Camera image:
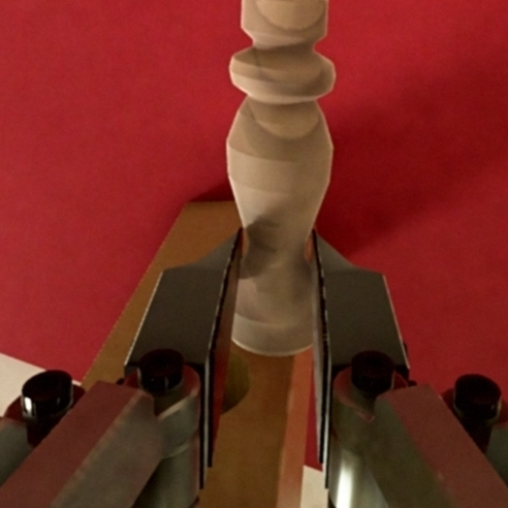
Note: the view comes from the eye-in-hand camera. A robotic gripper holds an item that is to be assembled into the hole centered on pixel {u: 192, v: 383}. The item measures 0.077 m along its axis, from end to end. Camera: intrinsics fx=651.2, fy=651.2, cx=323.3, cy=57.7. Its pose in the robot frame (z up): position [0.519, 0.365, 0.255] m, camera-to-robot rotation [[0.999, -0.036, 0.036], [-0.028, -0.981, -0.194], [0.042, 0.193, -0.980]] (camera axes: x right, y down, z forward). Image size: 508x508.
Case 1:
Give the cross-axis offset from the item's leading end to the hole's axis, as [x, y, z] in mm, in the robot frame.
[-21.2, -0.5, -8.1]
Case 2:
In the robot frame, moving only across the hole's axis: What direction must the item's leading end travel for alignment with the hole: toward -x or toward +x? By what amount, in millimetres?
-x, 21 mm
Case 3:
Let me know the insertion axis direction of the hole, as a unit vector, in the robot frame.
[0.02, -1.00, 0.00]
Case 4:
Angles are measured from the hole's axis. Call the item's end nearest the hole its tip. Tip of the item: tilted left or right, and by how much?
Left by 8.1°
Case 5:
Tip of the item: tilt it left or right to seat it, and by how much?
Right by 8.1°
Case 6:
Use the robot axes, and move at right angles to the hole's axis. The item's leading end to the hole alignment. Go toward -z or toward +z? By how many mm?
-z, 8 mm
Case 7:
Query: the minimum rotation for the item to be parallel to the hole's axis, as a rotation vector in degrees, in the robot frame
[0, 0, 8]
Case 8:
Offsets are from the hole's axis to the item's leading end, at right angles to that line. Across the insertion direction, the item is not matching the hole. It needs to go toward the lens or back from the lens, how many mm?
Back from the lens, 11 mm.
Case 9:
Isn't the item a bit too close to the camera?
Yes
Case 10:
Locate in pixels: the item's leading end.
(273, 330)
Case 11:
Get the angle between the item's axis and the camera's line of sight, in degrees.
56.3°
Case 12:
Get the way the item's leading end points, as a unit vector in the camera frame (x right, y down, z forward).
[-0.09, 0.98, 0.19]
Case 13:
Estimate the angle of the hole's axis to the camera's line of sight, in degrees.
53.6°
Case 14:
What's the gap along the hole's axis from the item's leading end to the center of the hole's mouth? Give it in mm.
18 mm
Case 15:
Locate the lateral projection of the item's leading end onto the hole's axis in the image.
(185, 316)
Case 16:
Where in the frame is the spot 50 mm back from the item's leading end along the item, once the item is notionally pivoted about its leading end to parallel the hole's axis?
(257, 118)
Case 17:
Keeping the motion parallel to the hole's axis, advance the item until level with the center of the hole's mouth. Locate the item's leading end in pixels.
(278, 400)
